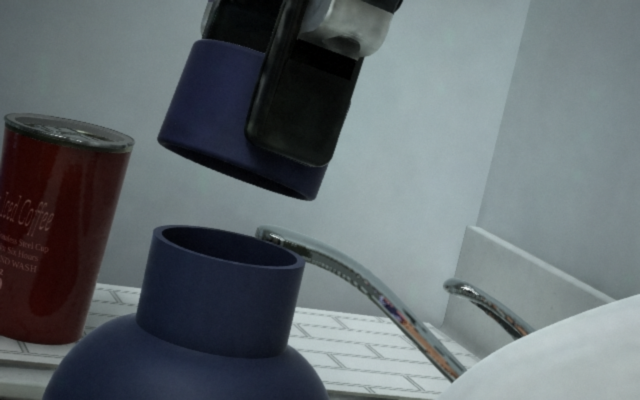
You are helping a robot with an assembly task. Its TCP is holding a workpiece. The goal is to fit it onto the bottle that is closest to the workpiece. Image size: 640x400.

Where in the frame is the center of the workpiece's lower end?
(235, 172)
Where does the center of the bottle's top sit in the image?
(229, 246)
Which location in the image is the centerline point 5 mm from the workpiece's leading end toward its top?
(242, 153)
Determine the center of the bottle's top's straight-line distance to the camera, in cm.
31.4 cm
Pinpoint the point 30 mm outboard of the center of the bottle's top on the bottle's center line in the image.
(256, 121)
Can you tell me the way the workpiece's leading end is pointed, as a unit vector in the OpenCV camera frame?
[-0.35, 0.93, -0.08]
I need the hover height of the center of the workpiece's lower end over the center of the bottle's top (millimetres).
13.9 mm
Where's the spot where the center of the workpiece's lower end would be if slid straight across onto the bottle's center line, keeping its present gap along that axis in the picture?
(242, 188)
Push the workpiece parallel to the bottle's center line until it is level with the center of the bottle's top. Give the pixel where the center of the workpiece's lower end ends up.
(223, 225)
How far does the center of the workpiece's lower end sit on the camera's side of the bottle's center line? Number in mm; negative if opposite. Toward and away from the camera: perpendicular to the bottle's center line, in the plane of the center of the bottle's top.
-23.9
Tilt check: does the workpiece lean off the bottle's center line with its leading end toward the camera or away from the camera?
Toward
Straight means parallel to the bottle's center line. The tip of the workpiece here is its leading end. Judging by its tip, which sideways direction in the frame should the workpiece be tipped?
Right
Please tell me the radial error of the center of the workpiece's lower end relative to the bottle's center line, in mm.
24.0 mm
